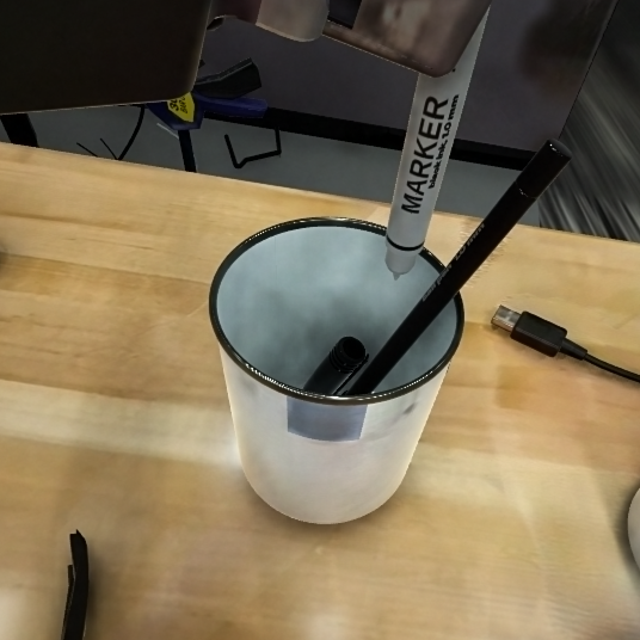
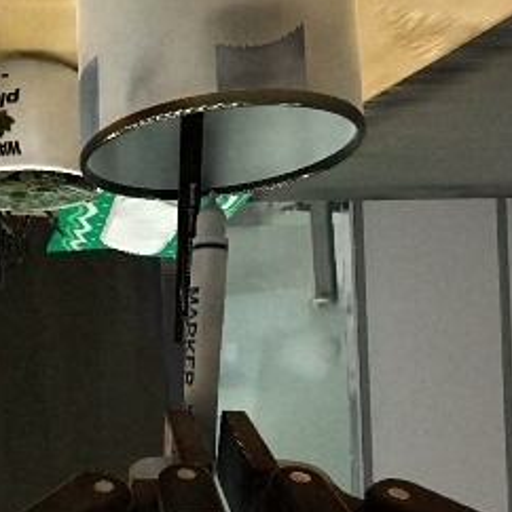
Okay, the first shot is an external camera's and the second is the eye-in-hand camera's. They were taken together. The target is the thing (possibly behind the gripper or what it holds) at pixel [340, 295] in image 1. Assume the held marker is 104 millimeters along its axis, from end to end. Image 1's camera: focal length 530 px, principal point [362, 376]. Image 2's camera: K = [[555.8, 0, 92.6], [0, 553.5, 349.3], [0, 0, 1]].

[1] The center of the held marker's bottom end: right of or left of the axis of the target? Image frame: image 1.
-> Right
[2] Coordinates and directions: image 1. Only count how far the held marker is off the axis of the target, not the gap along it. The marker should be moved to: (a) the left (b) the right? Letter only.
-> a
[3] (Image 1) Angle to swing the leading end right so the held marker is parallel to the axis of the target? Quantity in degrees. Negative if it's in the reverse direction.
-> 1
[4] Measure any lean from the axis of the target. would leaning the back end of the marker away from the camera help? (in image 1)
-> yes
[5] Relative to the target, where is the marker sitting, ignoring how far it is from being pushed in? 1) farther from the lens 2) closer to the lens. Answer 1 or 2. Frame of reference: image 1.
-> 1
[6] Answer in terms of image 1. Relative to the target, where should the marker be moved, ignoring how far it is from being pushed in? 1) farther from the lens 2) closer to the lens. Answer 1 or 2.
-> 2
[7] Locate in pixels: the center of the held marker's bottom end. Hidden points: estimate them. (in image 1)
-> [395, 279]
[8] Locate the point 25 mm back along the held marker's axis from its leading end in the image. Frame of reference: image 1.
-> [411, 214]
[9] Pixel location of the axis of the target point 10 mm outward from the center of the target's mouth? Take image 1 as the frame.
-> [342, 269]
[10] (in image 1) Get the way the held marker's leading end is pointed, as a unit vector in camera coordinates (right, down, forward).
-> [-0.11, 0.51, 0.85]
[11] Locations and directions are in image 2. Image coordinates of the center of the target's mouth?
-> [215, 162]
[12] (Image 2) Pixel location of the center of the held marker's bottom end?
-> [212, 190]
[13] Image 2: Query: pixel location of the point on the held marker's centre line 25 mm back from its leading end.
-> [208, 272]
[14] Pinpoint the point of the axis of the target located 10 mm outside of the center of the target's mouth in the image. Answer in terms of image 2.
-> [217, 199]
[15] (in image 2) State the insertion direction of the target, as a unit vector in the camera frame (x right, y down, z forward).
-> [-0.05, -1.00, 0.01]
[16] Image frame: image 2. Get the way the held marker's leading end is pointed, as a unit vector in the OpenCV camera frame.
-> [0.05, -1.00, 0.02]
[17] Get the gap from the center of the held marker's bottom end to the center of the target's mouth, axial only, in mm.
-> 3
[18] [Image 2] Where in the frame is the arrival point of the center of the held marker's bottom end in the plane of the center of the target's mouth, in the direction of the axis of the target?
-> [211, 181]
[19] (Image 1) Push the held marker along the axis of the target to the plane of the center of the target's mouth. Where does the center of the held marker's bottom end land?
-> [394, 286]
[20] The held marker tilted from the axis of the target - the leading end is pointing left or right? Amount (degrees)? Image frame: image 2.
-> 5 degrees right
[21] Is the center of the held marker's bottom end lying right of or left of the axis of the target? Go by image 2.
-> Left
